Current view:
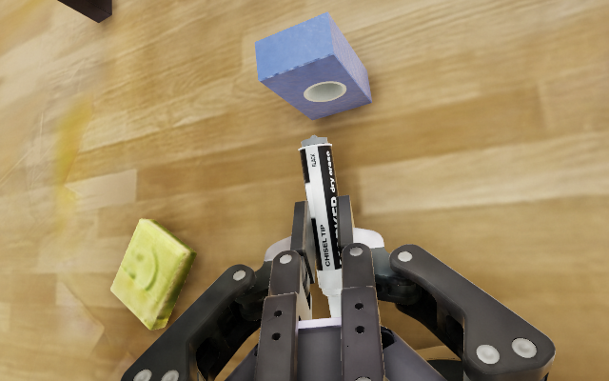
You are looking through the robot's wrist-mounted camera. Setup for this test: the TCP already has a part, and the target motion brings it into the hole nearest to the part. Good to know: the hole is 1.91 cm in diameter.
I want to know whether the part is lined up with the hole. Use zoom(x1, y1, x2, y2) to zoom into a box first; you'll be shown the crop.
zoom(220, 60, 430, 270)
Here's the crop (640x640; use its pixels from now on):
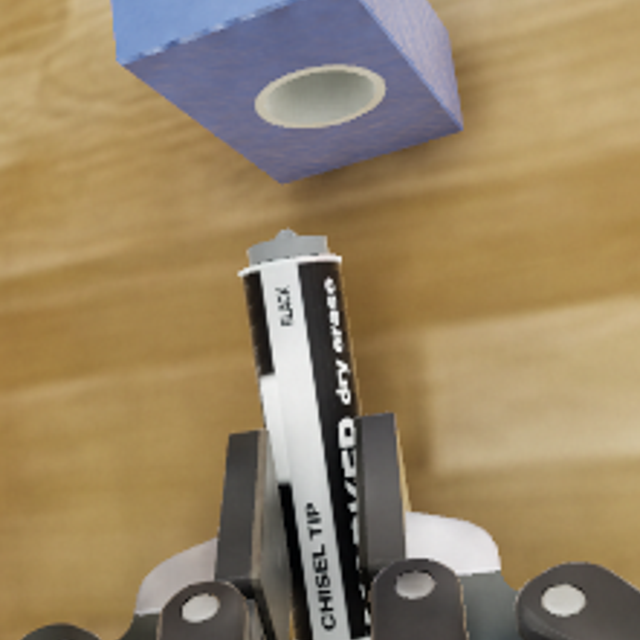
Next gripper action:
Swing the part's tail end 10 degrees closer to the camera, pivoting on its leading end. Shift the part 9 mm right and 4 mm closer to the camera. Then push it straight in.
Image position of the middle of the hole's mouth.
[320, 98]
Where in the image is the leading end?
[284, 229]
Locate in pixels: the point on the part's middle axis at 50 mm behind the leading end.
[326, 520]
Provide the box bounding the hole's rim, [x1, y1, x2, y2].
[265, 70, 375, 123]
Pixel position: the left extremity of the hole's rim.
[265, 106]
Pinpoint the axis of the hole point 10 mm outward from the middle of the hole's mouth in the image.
[327, 152]
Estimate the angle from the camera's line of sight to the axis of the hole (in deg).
64 degrees
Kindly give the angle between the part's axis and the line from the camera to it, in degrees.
80 degrees
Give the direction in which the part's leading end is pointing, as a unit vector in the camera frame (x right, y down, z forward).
[-0.14, -0.99, 0.03]
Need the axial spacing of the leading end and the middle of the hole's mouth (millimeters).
21 mm
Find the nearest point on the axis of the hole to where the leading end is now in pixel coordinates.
[336, 214]
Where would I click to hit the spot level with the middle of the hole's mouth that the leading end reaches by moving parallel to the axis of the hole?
[270, 115]
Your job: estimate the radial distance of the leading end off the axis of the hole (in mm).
10 mm
